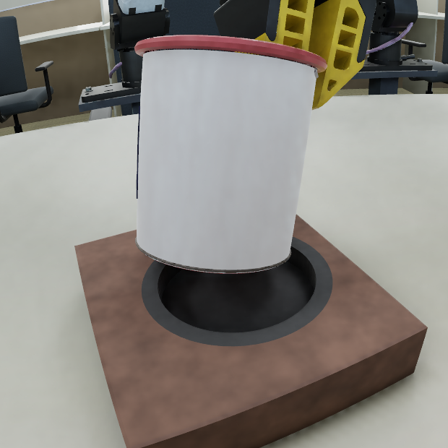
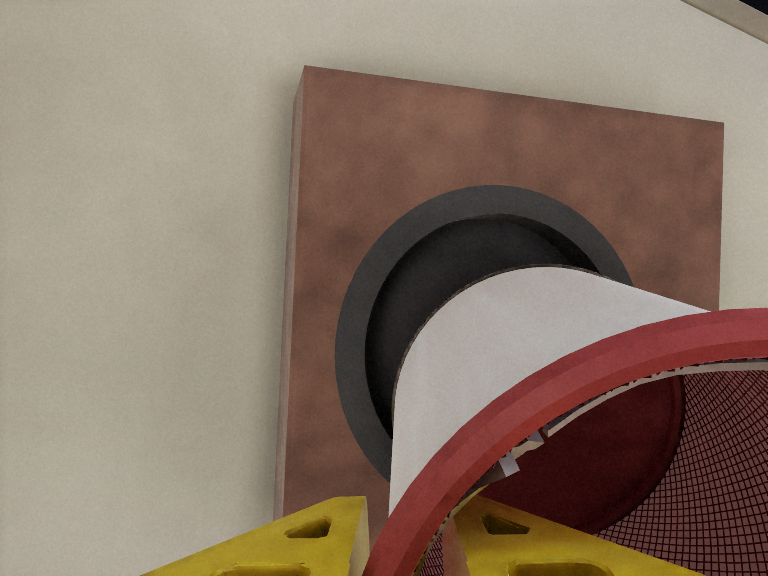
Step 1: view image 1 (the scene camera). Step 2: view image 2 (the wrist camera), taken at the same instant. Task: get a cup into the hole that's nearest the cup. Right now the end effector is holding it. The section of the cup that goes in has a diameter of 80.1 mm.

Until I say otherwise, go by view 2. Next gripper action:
Swing the cup's back end 13.5° up in the image and 11.2° farther from the camera, pivoting on its leading end. Move the cup 12 mm up in the image and 9 mm closer to the camera. Then guide it straight in.
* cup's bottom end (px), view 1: (213, 246)
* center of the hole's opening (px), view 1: (236, 277)
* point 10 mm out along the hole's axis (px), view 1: (235, 261)
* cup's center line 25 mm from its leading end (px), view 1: (217, 199)
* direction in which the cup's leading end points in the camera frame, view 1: [-0.10, 0.96, 0.27]
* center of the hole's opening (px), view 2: (500, 351)
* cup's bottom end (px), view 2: (537, 408)
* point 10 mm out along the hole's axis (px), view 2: (515, 355)
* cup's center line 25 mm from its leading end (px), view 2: (563, 445)
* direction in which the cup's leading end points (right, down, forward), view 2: [0.01, -0.16, 0.99]
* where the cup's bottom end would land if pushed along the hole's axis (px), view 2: (517, 401)
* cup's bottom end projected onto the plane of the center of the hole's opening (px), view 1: (215, 265)

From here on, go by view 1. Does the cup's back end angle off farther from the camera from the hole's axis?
yes

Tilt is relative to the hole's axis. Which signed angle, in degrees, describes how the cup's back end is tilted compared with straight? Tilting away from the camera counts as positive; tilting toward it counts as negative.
+14.9°
